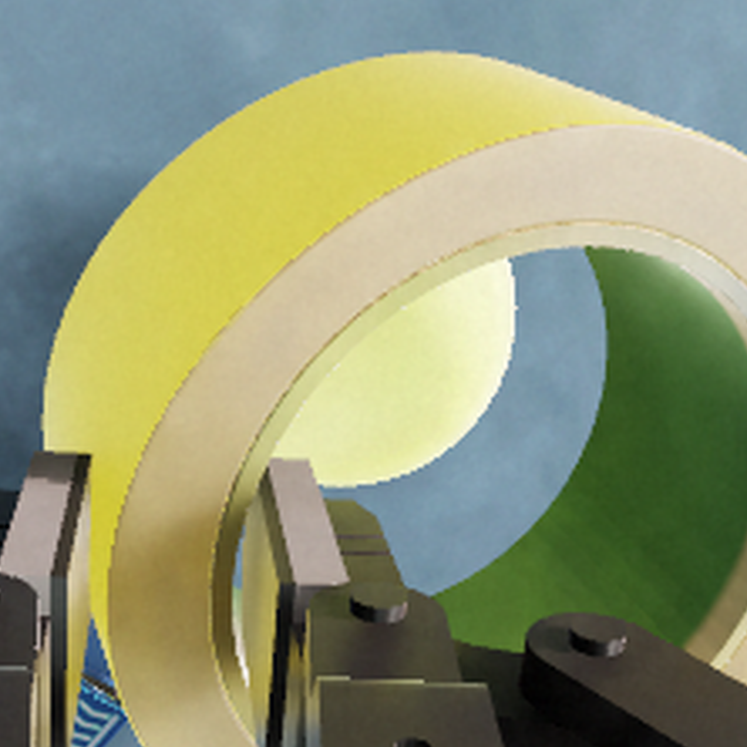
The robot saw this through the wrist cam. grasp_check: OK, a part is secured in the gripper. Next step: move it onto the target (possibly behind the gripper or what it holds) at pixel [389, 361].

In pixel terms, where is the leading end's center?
(389, 393)

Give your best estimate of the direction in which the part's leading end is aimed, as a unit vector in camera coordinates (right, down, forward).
[-0.17, -0.36, 0.92]

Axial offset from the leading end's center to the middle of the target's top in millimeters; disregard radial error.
17 mm

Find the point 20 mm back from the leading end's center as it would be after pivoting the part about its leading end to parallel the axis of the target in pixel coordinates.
(431, 440)

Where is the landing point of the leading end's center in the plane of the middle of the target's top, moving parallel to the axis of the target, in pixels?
(359, 360)

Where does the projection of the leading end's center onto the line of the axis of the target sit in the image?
(422, 394)

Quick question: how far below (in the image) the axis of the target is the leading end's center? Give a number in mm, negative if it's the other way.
0

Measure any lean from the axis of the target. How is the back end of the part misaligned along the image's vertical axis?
Tilted down

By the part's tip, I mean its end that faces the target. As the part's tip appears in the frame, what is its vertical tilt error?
Tip tilted up

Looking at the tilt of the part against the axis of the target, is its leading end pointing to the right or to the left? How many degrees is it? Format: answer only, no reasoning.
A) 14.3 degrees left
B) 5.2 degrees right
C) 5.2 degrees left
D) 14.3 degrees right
C
